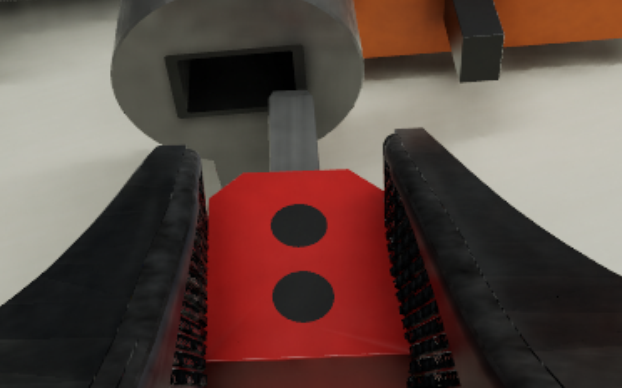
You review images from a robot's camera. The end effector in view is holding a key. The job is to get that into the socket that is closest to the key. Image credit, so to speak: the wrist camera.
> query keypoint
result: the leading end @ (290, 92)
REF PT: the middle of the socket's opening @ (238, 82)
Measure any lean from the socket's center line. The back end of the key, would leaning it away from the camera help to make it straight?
Yes
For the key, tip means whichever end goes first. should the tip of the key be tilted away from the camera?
no
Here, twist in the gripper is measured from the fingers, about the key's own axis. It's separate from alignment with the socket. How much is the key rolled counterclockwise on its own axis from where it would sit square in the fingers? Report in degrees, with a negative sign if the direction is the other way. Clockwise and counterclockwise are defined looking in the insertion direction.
-2
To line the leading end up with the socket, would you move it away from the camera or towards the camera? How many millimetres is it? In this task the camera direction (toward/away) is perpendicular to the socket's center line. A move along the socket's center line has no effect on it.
Towards, 1.5 mm
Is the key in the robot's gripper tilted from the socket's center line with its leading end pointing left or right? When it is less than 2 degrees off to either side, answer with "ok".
ok
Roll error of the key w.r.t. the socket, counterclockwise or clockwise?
Clockwise
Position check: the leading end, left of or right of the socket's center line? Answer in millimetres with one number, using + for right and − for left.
9.3
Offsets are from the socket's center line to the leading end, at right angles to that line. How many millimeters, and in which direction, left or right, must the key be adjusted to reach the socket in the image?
9.3 mm, left
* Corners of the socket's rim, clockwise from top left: (176, 60), (292, 50), (297, 104), (187, 113)
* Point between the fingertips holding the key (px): (296, 197)
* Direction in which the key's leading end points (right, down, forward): [-0.03, -0.53, 0.85]
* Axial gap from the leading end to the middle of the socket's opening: 1.5 mm
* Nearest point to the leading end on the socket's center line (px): (238, 88)
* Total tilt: 8 degrees
